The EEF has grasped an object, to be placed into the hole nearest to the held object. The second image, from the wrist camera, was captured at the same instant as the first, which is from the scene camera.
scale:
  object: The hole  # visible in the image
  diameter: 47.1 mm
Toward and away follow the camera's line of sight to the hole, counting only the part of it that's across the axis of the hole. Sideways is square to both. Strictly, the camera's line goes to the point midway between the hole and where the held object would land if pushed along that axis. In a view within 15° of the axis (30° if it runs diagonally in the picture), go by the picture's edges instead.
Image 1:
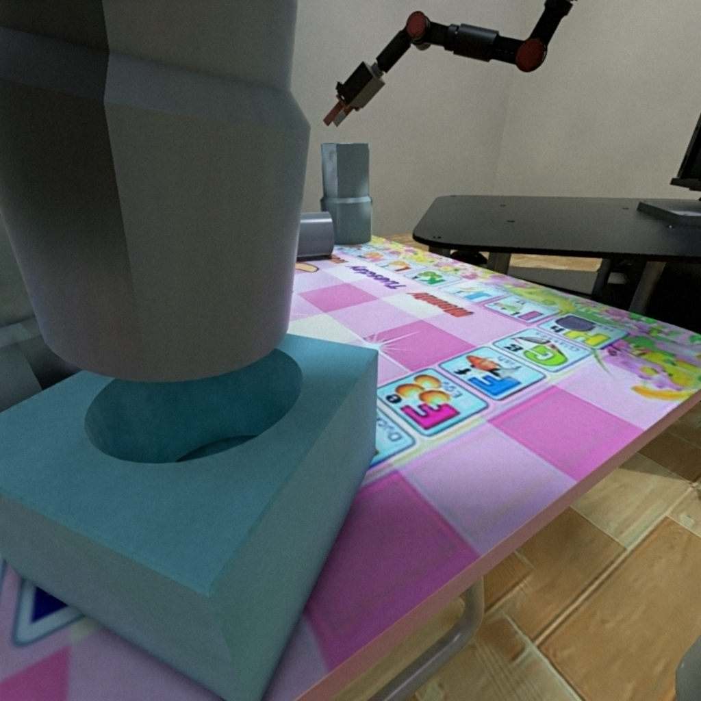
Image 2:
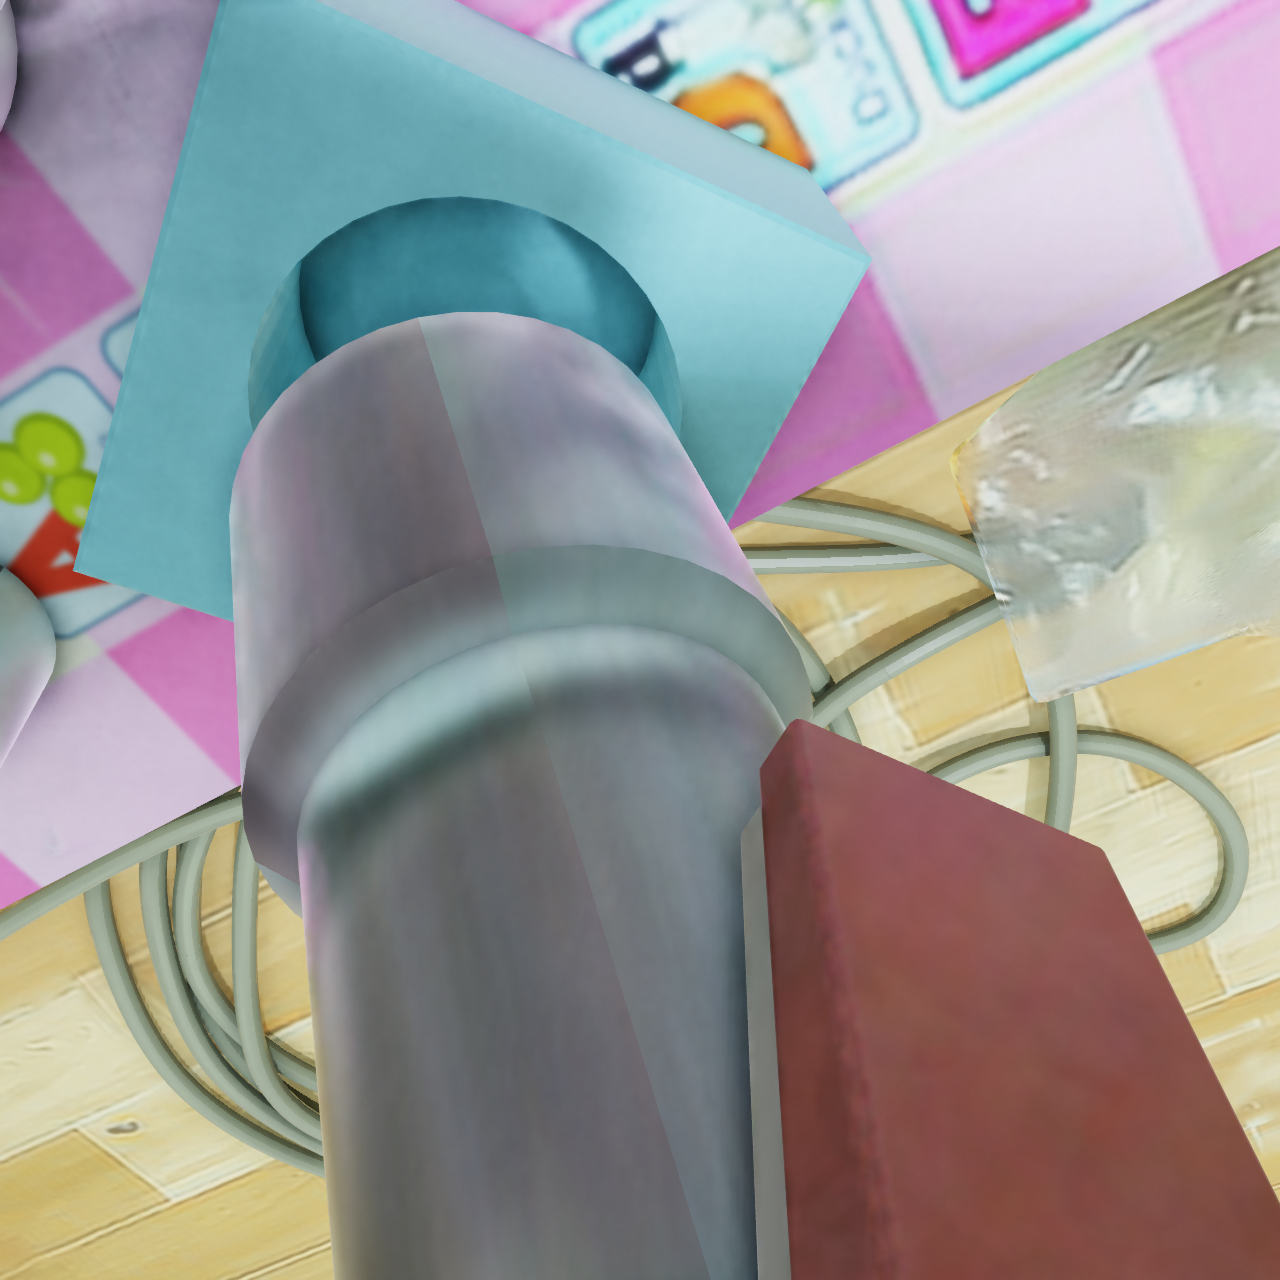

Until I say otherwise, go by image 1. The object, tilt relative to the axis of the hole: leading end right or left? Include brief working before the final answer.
Leading end at [179, 310]
30 mm back along its center line: [165, 144]
If it were straight, that would be at [135, 139]
The difference has a component of 28.0 px right
At about 6.93 px/mm, that's 28.0 / 6.93 = 4.0 mm
Its rear end leans asin(4.0 / 30) = 8° that way, so its leading end points left
Answer: Left
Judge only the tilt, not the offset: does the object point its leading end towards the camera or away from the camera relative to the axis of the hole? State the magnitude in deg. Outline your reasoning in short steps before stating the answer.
If it were straight, the object would be seen about 70° from end-on
It's seen about 60° from end-on
Its rear end leans 70 - 60 = 10° towards the camera, so its leading end points away from the camera
Answer: 10 deg away
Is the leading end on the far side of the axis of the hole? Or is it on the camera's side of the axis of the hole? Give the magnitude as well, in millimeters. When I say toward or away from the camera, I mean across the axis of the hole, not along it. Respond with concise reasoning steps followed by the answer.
Image 1: leading end at [179, 310], hole at [202, 387]
Image 2: leading end at [465, 523], hole at [468, 416]
Let g be the gap along the axis, d the offset away from image 1's camera, and s the offset to the right in image 1
s ≈ -0.5 mm
In image 1 it looks 16.3 mm out along the axis: 0.85 g + 0.53 d = 16.3
In image 2 it looks 10.3 mm out along the axis: 0.4 g - 0.76 d - 0.51 s = 10.3
Solving: g = 20.6 mm, d = -2.4 mm
Answer: 2.4 mm to the camera's side
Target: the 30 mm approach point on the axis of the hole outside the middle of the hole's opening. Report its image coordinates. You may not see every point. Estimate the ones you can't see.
[170, 261]
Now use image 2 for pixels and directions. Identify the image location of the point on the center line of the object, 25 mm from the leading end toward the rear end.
[514, 687]
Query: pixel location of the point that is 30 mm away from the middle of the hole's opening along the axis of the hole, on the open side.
[454, 549]
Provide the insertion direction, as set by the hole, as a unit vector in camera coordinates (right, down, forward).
[-0.07, -0.55, 0.84]
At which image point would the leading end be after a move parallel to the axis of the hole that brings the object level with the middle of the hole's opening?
[474, 436]
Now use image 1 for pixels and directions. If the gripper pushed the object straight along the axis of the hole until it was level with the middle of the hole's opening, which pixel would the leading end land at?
[201, 393]
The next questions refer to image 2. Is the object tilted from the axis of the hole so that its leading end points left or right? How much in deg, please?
12 deg left
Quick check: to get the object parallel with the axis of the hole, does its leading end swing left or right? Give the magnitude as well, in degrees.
12 deg right
